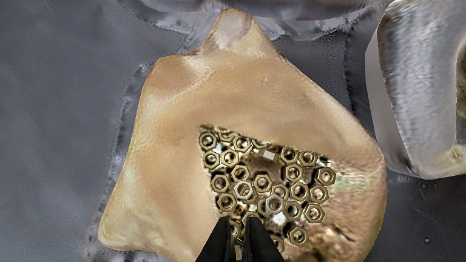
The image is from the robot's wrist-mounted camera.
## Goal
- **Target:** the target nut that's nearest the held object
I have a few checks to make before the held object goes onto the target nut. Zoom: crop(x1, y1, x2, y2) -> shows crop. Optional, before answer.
crop(190, 162, 290, 262)
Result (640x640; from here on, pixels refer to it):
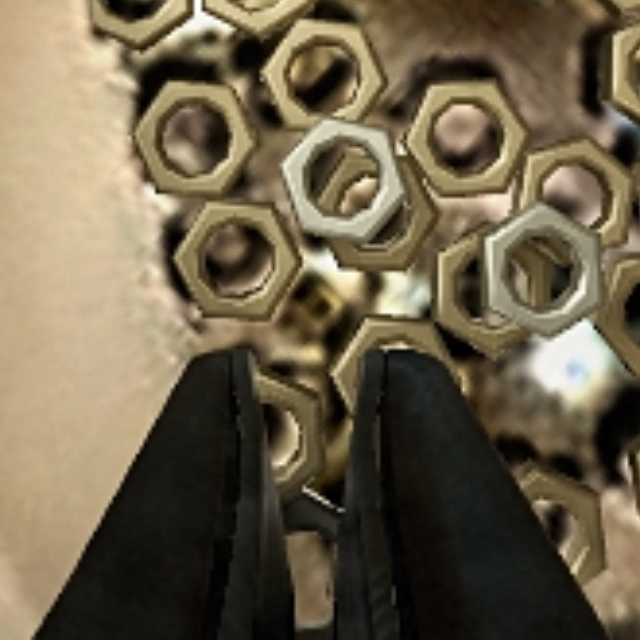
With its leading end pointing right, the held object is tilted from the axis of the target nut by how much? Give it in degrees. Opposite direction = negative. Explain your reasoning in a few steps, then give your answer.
Leading end at (304, 574)
10 mm back along its center line: (304, 591)
If it were straight, that would be at (308, 620)
The difference has a component of 4.2 px left
At about 19.98 px/mm, that's 4.2 / 19.98 = 0.2 mm
Its rear end leans asin(0.2 / 10) = 1° that way, so its leading end points right
Answer: 1
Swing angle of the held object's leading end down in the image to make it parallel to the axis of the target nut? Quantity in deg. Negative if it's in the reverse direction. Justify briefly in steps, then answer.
Leading end at (304, 574)
10 mm back along its center line: (304, 591)
If it were straight, that would be at (308, 620)
The difference has a component of 27.8 px up in the image
At about 21.29 px/mm, that's 27.8 / 21.29 = 1.3 mm
Its rear end leans asin(1.3 / 10) = 7° that way, so its leading end points down in the image
Answer: -7
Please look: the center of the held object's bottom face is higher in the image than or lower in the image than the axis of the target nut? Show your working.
Leading end at (304, 574), target nut at (397, 380)
Gap along the axis ≈ 21.7 mm
Pushed straight on, it lands at (298, 501)
Its miss has a component of 121.1 px down in the image
Scale that way ≈ 15.55 px/mm
Offset = 121.1 / 15.55 = 7.8 mm
Answer: Lower
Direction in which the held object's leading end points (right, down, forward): [0.02, 0.32, 0.95]
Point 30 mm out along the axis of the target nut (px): (437, 451)
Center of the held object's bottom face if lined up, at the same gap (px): (423, 427)
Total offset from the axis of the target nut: 10.3 mm
